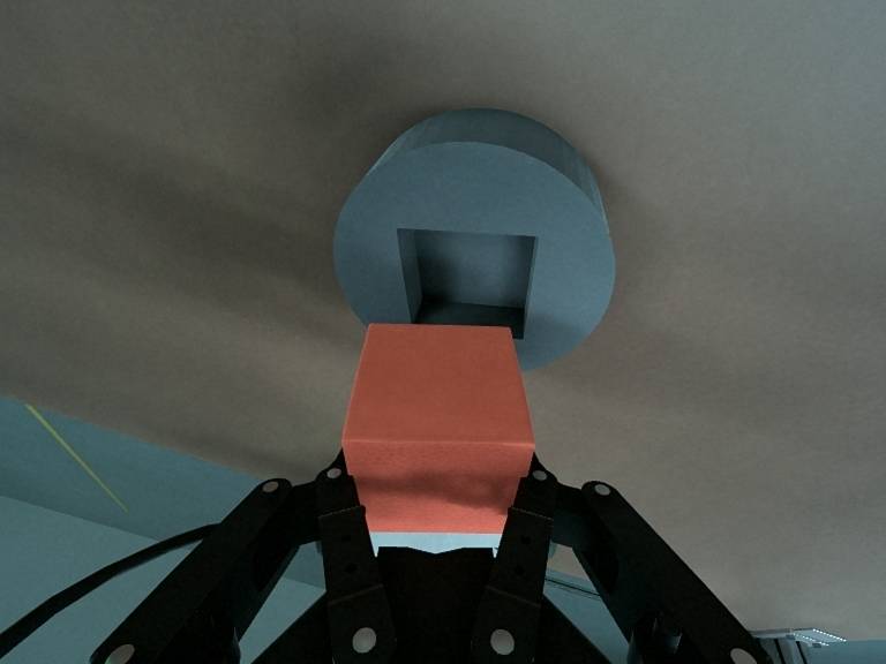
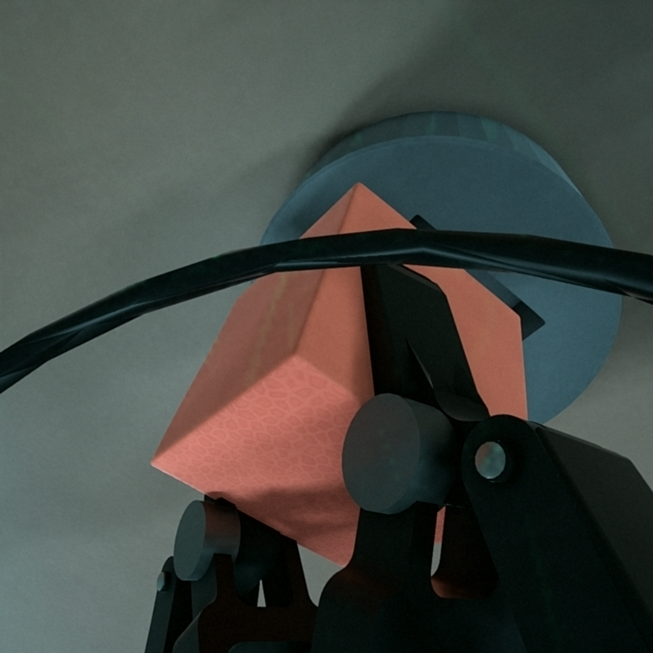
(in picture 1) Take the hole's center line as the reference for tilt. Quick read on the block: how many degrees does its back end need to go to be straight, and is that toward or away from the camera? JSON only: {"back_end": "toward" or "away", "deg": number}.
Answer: {"back_end": "away", "deg": 8.1}
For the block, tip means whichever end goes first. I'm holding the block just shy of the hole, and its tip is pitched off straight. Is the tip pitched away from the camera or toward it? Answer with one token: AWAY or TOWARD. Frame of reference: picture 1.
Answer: AWAY
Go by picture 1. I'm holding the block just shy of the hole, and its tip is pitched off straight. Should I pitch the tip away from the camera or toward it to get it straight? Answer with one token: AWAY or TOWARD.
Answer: TOWARD
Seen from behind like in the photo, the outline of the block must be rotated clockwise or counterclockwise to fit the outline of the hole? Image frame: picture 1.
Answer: counterclockwise
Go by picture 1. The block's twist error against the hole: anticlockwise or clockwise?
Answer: The twist error is clockwise.
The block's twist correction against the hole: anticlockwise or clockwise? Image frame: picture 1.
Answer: The twist correction is anticlockwise.
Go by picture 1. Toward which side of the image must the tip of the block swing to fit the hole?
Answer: Right
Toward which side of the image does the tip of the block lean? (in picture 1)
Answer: Left
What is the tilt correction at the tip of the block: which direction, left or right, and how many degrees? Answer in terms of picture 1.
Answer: Right, 9.3°
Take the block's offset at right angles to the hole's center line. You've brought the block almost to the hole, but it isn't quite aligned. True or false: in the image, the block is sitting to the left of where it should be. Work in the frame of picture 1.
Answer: True
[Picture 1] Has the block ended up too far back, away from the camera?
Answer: Yes
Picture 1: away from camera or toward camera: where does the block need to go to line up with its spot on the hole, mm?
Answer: toward camera, 29 mm
